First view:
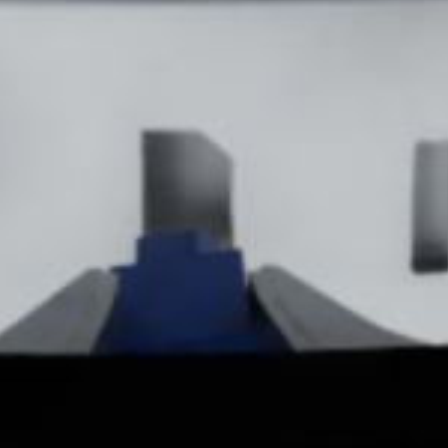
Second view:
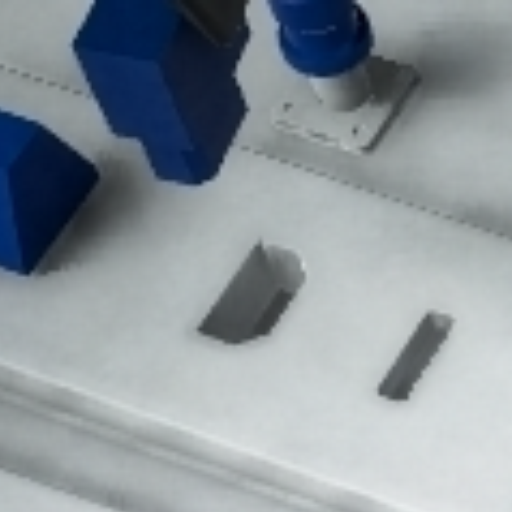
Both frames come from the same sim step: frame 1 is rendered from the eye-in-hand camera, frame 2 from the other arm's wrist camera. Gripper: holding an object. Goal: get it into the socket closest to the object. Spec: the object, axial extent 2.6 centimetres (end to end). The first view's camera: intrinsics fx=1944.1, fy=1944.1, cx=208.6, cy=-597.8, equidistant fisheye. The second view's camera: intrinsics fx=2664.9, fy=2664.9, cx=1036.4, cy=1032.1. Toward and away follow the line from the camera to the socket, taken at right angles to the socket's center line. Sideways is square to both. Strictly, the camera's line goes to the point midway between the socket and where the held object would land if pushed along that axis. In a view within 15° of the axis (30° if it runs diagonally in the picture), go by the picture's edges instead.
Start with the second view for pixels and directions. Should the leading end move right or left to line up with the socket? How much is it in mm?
1.6 mm left
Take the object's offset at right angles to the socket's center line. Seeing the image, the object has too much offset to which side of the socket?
The right
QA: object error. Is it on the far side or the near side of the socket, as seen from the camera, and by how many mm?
Far side, 1.8 mm
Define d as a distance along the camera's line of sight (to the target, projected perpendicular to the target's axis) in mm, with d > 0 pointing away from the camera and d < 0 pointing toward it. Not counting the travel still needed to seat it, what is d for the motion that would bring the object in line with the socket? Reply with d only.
-1.8
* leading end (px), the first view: (191, 306)
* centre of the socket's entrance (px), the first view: (188, 207)
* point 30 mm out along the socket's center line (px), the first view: (193, 329)
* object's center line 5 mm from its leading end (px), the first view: (192, 330)
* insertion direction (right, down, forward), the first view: [-0.02, 0.00, 1.00]
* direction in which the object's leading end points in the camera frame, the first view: [-0.03, -0.01, 1.00]
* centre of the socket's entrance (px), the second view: (257, 294)
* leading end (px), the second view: (205, 138)
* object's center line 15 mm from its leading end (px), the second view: (171, 57)
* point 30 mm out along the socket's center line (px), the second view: (196, 149)
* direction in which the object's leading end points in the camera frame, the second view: [0.01, 0.40, 0.91]
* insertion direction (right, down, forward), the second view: [0.01, 0.42, 0.91]
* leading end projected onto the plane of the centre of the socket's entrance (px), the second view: (264, 282)
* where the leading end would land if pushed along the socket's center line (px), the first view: (186, 187)
